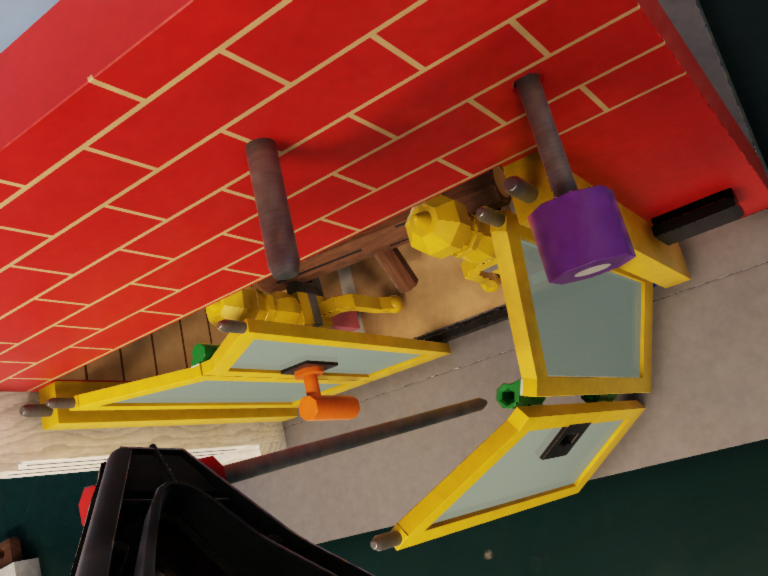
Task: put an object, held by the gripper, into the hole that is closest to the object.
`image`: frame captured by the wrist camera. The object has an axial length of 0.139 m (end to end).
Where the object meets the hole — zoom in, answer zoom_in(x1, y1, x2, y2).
zoom_in(430, 350, 570, 490)
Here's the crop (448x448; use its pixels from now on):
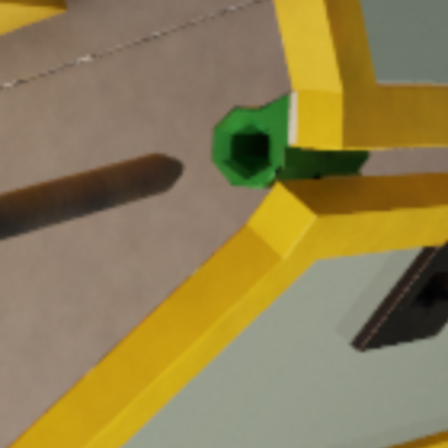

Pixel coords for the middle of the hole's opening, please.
[247, 147]

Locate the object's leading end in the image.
[177, 167]

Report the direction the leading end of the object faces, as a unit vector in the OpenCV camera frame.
[0.60, -0.02, 0.80]

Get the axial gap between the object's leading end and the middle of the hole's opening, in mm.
25

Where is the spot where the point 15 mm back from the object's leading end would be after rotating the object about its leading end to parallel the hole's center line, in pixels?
[105, 168]

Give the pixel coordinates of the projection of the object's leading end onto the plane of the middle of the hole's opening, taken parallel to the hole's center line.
[284, 166]

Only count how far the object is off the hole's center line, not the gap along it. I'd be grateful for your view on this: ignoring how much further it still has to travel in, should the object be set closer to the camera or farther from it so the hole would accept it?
farther

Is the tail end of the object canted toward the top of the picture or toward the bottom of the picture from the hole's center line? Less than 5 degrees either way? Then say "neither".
Down

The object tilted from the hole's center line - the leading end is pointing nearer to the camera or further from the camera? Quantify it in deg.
3 degrees nearer
